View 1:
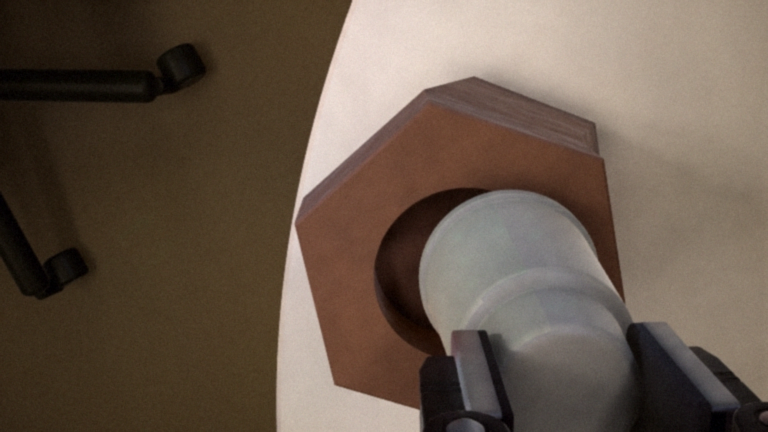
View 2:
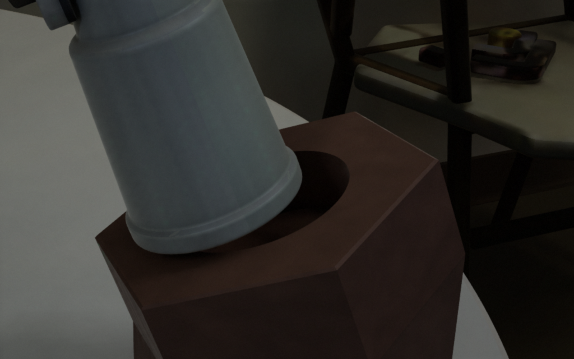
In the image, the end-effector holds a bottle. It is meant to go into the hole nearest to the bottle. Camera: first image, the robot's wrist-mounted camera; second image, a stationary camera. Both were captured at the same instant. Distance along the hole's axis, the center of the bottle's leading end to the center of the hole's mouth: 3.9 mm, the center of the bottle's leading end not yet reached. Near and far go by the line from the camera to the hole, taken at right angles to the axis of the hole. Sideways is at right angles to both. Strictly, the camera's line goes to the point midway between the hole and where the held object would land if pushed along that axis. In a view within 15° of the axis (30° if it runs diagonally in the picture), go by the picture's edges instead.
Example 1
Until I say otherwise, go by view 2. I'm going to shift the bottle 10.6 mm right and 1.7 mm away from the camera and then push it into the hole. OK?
Yes. It's already straight, so go ahead.
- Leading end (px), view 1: (506, 274)
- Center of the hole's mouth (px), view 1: (464, 276)
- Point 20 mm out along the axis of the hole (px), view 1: (473, 303)
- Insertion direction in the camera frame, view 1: [-0.01, -0.26, 0.97]
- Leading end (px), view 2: (217, 203)
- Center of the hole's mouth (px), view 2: (259, 198)
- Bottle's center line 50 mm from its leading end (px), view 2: (145, 25)
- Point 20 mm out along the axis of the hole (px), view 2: (234, 131)
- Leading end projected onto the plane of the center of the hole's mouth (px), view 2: (222, 215)
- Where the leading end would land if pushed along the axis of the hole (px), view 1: (504, 270)
